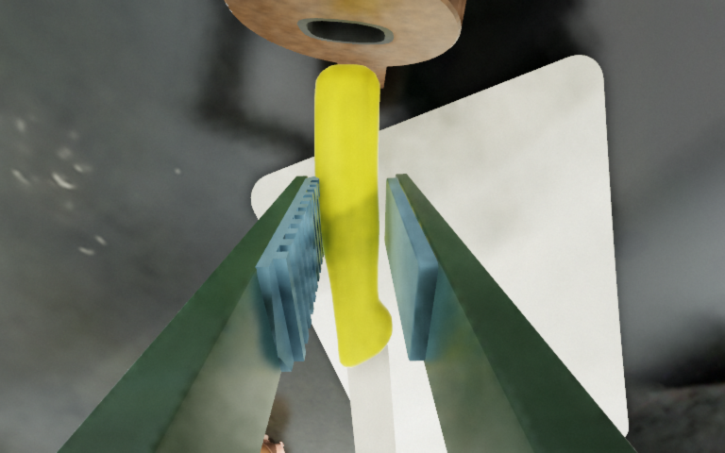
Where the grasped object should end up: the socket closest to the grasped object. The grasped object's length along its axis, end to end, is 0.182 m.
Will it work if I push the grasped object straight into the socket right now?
Not yet. Tilt the grasped object's rear end 8° left and 13° to the far side, pivoting on its leading end. Then slide it straight in.

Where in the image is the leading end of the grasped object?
(344, 65)

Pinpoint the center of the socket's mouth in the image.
(346, 32)

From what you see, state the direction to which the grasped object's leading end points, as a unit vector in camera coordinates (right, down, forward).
[-0.05, -1.00, -0.08]

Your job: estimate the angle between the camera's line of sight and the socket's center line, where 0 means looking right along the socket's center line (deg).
71°

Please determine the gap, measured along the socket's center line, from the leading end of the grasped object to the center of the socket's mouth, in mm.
8 mm

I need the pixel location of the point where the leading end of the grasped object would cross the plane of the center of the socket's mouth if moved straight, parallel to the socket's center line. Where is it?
(346, 33)

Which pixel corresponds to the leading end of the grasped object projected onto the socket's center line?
(343, 65)
